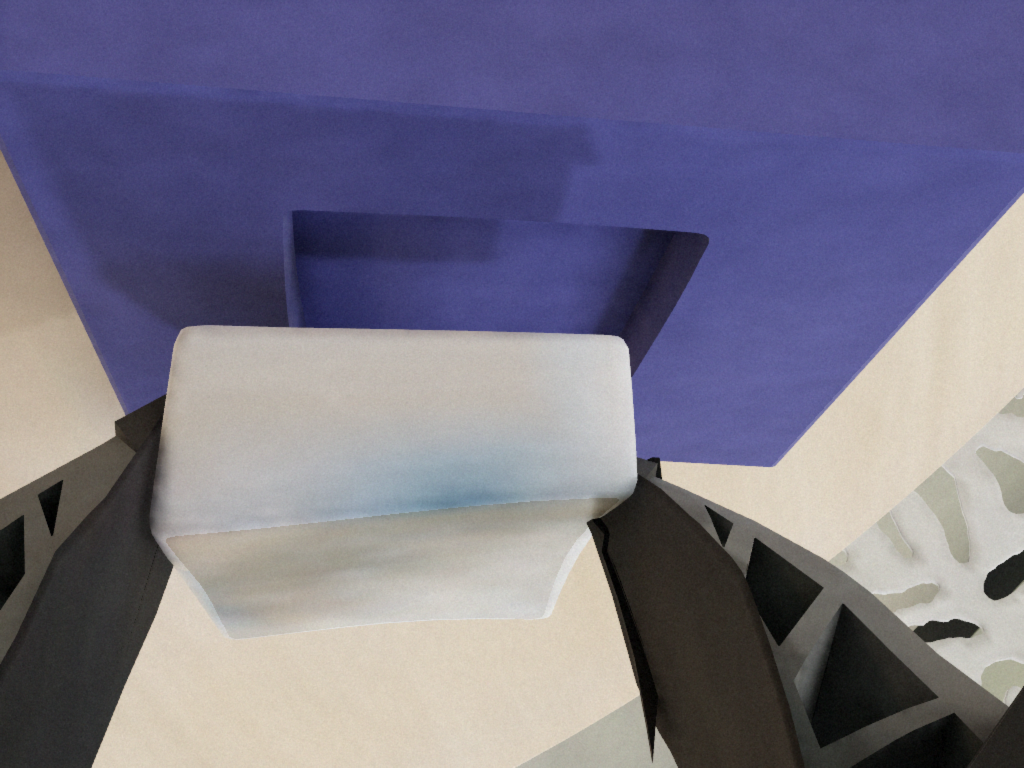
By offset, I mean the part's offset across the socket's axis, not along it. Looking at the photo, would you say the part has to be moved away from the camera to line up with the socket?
Yes

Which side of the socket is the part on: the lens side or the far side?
the lens side

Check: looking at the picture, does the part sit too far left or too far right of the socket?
Too far left

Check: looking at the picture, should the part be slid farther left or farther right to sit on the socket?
Farther right

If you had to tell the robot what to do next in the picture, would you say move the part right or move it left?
I'd say move it right.
